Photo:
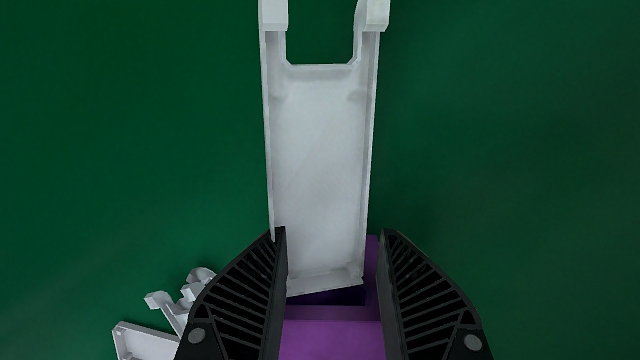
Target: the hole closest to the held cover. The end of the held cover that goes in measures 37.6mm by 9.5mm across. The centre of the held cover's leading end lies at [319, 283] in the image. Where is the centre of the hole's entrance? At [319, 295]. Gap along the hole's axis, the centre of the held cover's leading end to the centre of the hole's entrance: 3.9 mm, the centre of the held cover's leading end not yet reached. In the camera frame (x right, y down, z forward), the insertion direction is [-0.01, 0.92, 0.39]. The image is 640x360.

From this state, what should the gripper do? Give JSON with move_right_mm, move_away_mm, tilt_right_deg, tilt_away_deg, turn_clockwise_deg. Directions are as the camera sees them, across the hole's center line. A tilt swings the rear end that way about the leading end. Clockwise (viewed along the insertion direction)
{"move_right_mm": -0.1, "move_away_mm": -2.7, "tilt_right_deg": 0, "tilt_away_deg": 0, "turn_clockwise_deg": 15}
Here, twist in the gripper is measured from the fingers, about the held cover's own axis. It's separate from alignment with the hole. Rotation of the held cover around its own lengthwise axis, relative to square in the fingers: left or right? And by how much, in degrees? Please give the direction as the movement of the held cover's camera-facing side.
Right, 17°
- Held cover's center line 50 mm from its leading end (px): [320, 170]
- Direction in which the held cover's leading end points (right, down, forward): [-0.01, 0.92, 0.40]
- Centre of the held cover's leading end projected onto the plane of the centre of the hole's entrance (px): [319, 291]
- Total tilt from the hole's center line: 0°
